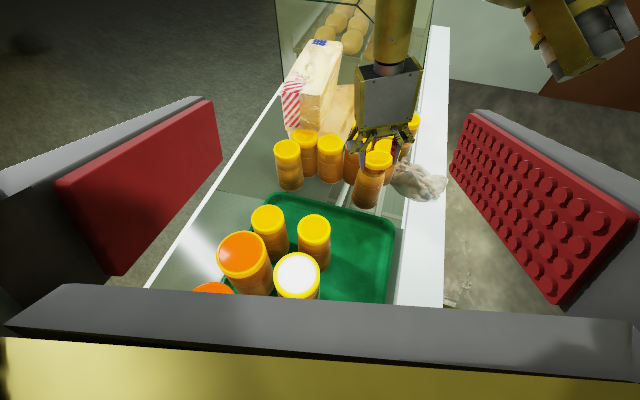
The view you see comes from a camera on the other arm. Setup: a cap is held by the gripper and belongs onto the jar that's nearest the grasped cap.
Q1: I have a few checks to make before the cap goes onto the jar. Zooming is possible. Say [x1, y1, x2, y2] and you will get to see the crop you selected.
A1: [330, 110, 430, 210]
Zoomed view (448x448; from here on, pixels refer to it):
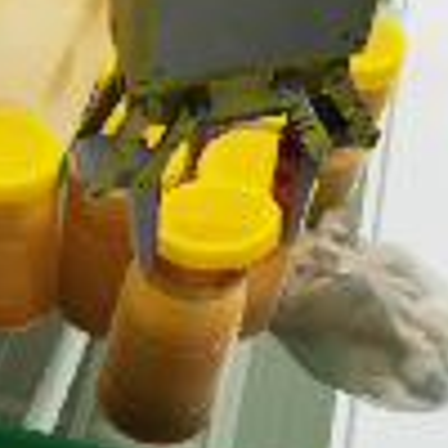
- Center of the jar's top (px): (194, 252)
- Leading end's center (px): (214, 232)
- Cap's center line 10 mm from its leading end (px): (214, 214)
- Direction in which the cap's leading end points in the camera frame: [0.13, 0.74, 0.66]
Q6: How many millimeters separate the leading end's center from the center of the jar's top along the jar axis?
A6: Hard to tell from this far: roughly 6 to 65 mm. A closer look would help.
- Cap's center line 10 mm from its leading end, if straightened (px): (218, 216)
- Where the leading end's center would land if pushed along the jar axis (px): (208, 251)
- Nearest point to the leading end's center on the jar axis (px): (199, 233)
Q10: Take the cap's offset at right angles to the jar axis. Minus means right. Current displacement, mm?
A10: -6 mm
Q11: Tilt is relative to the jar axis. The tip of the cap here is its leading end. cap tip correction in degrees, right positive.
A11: -12.0
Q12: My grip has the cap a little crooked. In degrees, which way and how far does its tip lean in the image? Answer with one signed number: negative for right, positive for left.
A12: -12.0°
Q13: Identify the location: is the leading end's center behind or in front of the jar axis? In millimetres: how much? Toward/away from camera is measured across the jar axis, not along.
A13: Can't tell exactly from this view: probably between 5 mm in front and 8 mm behind. A closer look or another angle would help.
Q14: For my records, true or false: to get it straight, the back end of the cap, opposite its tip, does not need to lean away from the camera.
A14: True
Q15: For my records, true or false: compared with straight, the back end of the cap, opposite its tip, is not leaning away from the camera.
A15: False
